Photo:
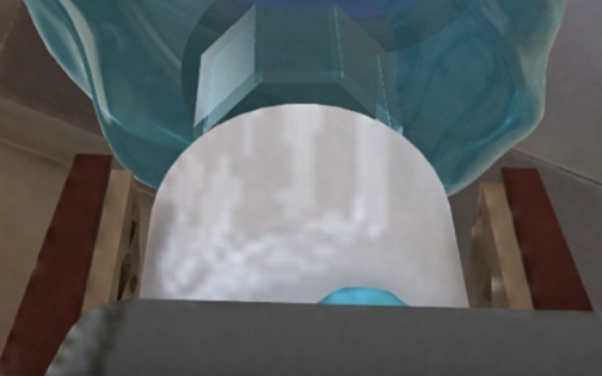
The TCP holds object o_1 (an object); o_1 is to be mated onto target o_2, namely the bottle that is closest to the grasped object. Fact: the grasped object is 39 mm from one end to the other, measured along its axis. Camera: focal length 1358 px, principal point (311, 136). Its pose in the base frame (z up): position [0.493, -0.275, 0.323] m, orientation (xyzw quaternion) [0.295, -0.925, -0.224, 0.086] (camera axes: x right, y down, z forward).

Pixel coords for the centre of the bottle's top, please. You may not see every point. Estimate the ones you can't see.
(298, 164)

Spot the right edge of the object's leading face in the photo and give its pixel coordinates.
(452, 233)

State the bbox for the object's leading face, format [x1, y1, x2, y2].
[149, 103, 452, 360]

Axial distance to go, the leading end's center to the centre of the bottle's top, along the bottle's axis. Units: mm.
19 mm

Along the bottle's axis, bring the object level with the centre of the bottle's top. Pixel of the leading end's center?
(297, 148)

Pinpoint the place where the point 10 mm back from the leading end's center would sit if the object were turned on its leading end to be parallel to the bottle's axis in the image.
(303, 294)

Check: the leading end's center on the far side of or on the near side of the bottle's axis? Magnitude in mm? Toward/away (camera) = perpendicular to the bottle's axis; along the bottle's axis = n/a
2 mm to the near side

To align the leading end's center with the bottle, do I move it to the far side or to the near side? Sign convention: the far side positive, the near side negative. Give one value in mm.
2

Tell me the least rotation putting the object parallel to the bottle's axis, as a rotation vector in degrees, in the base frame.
[1, 0, 0]

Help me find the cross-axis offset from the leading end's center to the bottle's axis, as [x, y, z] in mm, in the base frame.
[-1.3, 1.7, 0.0]

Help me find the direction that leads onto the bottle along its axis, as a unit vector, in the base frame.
[0.00, 0.00, -1.00]

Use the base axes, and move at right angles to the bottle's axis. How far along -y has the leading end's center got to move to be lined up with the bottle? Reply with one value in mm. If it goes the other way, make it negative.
-2

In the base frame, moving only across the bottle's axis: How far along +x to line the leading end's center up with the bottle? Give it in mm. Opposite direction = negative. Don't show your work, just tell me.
-1

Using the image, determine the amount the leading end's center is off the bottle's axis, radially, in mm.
2
